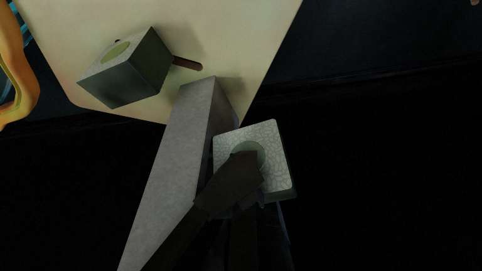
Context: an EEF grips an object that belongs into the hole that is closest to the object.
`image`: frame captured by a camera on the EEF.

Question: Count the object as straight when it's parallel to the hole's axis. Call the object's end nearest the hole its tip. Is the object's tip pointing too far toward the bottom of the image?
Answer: Yes

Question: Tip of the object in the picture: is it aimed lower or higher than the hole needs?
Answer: lower

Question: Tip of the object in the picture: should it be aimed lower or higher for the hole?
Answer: higher

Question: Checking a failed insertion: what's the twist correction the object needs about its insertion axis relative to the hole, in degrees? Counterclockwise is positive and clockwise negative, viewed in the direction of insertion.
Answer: -6.8°
